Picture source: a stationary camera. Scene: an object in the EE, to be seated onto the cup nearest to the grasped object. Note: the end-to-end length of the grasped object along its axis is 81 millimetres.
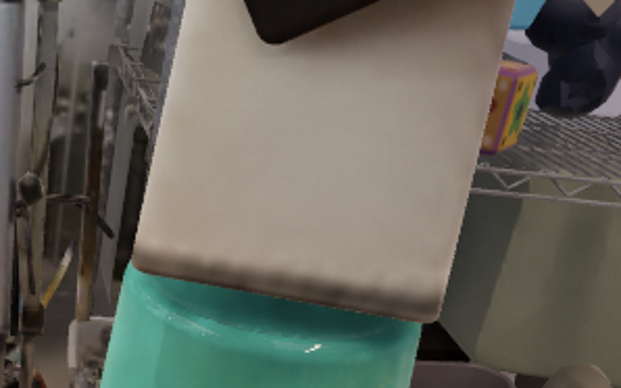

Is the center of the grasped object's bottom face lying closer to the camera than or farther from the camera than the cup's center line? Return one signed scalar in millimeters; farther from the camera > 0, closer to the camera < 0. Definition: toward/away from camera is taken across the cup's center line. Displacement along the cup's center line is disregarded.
0
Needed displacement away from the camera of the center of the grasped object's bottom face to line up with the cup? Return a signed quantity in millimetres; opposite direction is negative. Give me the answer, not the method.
0
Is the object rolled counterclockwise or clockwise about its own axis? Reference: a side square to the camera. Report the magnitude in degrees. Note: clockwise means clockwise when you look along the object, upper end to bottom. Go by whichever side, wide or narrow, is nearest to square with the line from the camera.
4° counterclockwise
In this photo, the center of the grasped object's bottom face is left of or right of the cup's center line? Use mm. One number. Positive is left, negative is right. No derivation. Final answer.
0
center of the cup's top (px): [273, 281]
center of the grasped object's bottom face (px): [282, 246]
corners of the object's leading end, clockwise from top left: [161, 183], [408, 225], [439, 329], [127, 273]
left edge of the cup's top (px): [129, 254]
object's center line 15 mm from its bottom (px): [308, 130]
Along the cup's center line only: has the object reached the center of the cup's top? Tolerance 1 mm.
no
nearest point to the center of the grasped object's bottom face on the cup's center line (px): [280, 247]
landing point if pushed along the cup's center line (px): [274, 280]
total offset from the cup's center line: 0 mm
